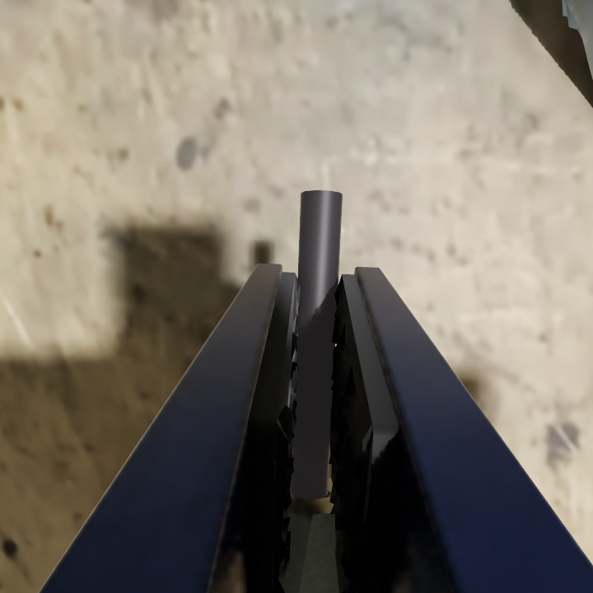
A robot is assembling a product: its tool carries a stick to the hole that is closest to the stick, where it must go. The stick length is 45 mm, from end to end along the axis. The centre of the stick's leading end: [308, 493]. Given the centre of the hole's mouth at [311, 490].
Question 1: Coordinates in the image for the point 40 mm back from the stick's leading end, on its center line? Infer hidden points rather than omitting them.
[320, 230]
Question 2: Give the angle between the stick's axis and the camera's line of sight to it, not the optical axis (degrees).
70.3 degrees
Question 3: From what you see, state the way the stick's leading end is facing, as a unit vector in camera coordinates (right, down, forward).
[-0.03, 0.98, 0.21]
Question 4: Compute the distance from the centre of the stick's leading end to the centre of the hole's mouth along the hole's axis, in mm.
1.1 mm
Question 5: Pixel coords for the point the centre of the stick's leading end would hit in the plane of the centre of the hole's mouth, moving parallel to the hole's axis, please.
[307, 499]
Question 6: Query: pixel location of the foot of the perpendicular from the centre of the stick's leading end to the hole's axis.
[312, 484]
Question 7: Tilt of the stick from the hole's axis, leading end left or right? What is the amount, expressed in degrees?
Right, 7.2 degrees
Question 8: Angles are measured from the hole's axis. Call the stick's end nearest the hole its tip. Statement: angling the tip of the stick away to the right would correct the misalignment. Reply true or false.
false
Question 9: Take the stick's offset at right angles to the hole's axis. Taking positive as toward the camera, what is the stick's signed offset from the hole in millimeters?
+4.5 mm
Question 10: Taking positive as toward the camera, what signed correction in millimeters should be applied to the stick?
-4.5 mm
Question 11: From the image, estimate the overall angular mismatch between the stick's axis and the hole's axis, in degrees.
7.2 degrees
